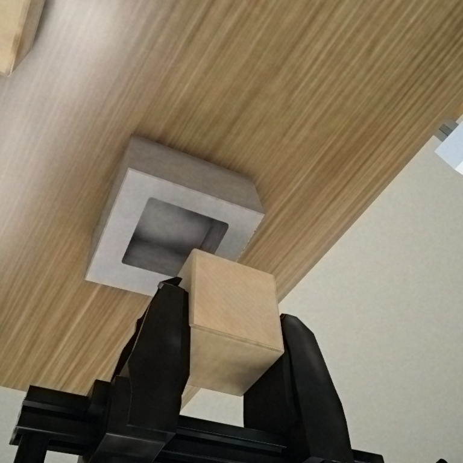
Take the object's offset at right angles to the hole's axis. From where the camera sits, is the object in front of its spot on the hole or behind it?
behind
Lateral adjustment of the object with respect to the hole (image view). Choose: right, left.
Left
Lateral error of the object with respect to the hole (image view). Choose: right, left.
Right
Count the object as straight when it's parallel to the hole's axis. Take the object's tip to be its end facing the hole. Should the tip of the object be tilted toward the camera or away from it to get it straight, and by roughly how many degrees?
Away from the camera, 6°
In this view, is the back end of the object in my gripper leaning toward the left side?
Yes
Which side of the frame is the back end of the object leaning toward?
Left
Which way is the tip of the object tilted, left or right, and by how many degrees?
Right, 7 degrees
